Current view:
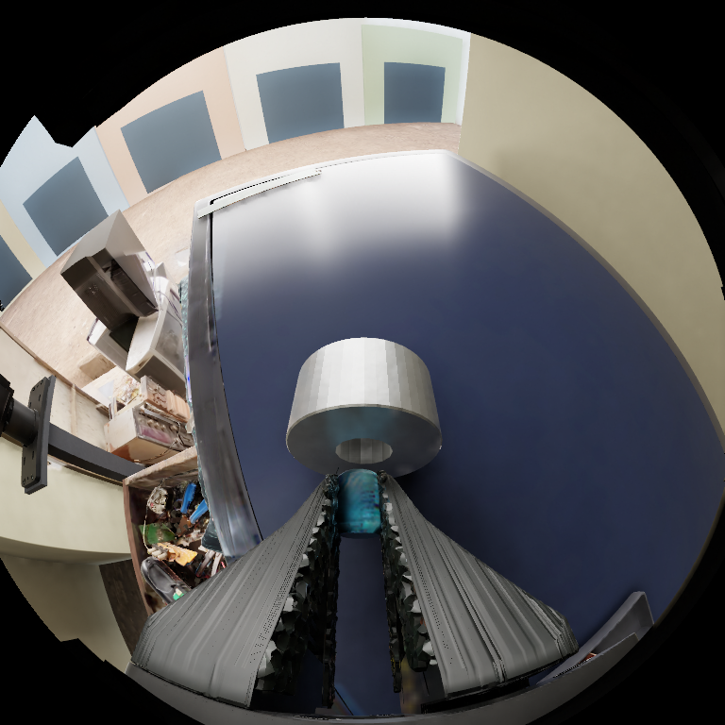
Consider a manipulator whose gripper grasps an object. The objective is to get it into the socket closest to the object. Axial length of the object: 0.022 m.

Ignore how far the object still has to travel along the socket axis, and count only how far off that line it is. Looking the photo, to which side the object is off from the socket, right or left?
Left
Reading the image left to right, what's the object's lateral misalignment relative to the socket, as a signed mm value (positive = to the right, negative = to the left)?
-1.6 mm
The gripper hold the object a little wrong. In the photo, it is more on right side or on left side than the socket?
Left side
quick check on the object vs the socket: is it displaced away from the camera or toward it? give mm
away from the camera, 1.9 mm
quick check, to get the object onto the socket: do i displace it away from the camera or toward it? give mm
toward the camera, 1.9 mm
